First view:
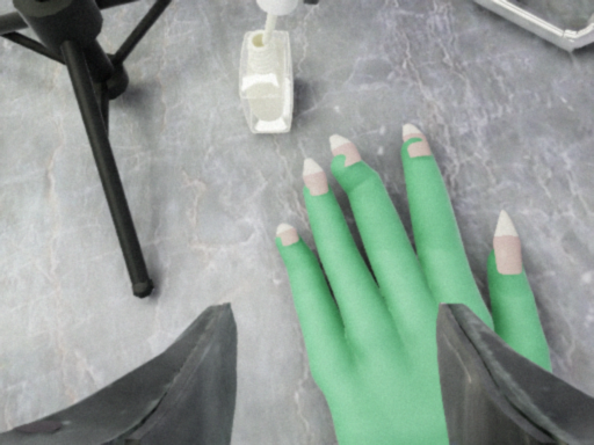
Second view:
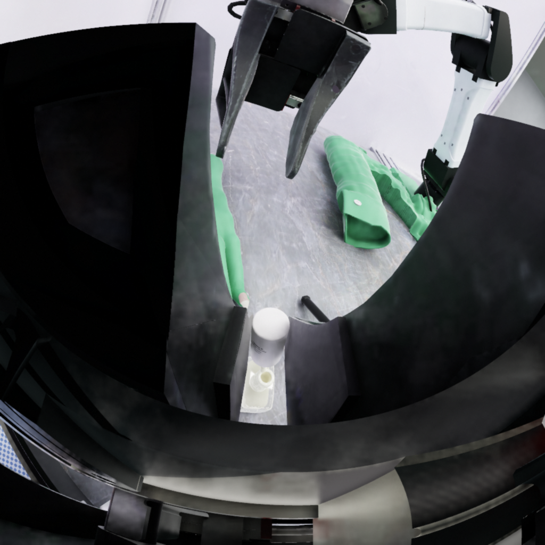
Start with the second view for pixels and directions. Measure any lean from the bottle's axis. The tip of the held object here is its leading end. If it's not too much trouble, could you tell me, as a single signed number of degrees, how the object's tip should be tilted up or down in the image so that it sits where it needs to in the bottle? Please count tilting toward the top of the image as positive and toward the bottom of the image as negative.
+1.7°

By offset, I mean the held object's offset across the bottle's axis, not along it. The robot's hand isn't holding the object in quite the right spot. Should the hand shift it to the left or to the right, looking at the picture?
It should shift it to the right.

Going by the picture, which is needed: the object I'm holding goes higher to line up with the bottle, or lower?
lower

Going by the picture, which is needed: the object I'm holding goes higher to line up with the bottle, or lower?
lower

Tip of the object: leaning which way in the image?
Right

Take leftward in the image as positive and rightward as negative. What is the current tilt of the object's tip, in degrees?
-16.2°

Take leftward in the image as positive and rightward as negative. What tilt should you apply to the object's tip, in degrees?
16.2°
